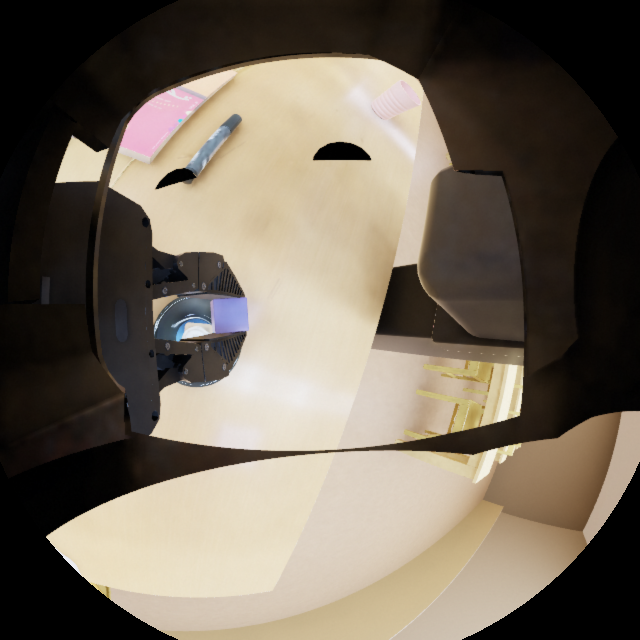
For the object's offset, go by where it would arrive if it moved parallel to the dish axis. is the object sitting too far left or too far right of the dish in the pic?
too far right

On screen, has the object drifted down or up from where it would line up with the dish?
Up

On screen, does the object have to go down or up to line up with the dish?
Down

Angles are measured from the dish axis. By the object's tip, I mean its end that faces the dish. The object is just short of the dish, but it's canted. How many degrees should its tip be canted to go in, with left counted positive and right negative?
+4°

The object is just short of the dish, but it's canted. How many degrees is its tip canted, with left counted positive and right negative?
-4°
